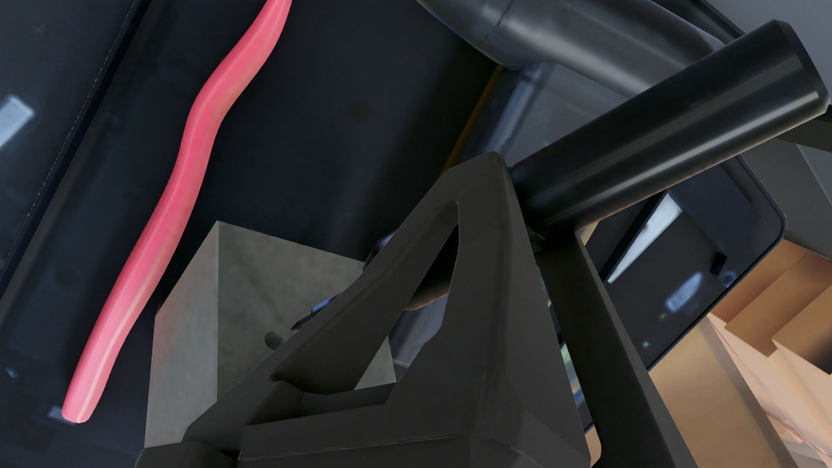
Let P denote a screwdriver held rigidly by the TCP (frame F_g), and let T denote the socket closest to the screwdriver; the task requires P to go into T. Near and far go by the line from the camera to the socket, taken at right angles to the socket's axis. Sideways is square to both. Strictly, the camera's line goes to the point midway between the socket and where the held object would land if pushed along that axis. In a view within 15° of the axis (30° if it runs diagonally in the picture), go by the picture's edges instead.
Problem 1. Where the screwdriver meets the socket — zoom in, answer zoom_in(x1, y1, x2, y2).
zoom_in(230, 280, 330, 380)
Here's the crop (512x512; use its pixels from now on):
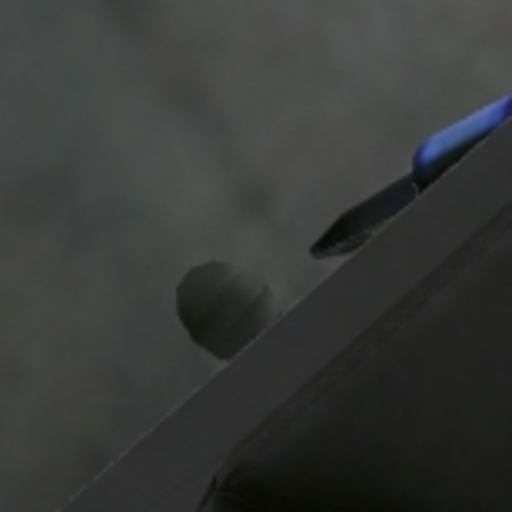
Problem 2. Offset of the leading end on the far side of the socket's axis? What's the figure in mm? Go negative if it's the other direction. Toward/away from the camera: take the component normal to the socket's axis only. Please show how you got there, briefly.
Leading end at (315, 252), socket at (230, 312)
Gap along the axis ≈ 1.5 mm
Pushed straight in, it lands at (302, 268)
Its miss has a component of 79.7 px away from the camera
Scale that way ≈ 14.72 px/mm
Offset = 79.7 / 14.72 = 5.4 mm
So: 5.4
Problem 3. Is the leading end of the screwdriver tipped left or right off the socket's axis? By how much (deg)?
left, 16 deg
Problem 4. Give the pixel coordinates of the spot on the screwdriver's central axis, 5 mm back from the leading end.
(381, 218)
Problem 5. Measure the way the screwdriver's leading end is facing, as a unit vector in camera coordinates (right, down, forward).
[-0.76, 0.42, 0.49]
